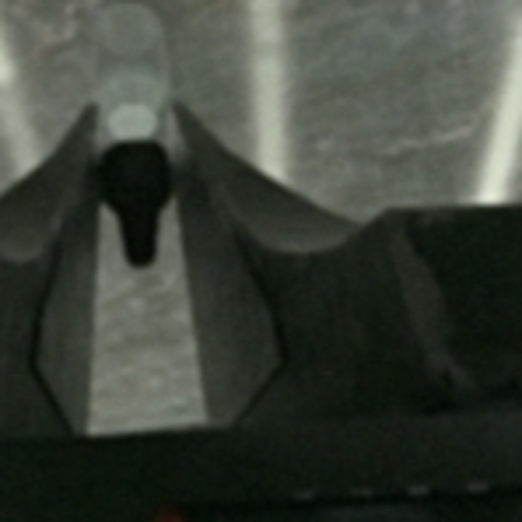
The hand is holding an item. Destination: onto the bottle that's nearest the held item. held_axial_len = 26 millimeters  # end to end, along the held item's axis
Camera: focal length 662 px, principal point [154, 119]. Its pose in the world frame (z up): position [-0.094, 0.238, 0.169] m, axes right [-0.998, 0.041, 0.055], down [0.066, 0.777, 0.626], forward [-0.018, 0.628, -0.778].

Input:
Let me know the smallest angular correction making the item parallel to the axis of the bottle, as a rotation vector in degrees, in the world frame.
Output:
[19, 0, 0]
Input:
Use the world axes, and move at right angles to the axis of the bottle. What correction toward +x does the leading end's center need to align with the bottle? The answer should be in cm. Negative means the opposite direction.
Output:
0.03
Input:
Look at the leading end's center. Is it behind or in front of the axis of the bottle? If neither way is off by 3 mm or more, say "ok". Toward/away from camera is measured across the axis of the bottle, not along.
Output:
in front
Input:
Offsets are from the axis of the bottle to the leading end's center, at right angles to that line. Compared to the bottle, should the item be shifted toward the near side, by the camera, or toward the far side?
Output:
Toward the far side, 4.1 mm.
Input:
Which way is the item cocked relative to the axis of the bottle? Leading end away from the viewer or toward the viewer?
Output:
toward
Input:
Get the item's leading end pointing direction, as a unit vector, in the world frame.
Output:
[0.00, -0.32, -0.95]
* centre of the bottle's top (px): [132, 122]
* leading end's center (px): [134, 155]
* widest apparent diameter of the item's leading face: 69 px
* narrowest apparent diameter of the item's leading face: 34 px
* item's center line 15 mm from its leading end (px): [138, 218]
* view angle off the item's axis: 61 degrees
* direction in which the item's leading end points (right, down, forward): [-0.07, -0.84, 0.54]
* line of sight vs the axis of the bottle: 39 degrees
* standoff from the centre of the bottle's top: 1.64 cm
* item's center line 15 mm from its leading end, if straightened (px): [137, 204]
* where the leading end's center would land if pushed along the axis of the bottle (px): [132, 109]
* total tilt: 19 degrees
